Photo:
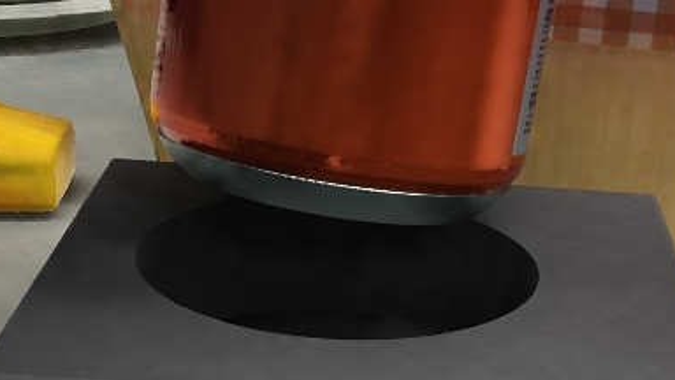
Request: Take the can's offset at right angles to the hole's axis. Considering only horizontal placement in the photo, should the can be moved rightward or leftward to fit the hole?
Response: It should be moved rightward.

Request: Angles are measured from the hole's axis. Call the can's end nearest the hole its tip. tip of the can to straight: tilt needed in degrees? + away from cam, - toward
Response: +8°

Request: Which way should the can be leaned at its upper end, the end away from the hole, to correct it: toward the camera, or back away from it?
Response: Toward the camera

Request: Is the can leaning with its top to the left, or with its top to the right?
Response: Top to the right

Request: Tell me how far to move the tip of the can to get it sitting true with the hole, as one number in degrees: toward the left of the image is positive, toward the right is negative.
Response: -6°

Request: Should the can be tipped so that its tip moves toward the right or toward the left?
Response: Its tip should move toward the right.

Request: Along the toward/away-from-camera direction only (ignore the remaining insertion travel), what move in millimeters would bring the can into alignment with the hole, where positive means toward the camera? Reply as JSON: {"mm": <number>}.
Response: {"mm": 17}
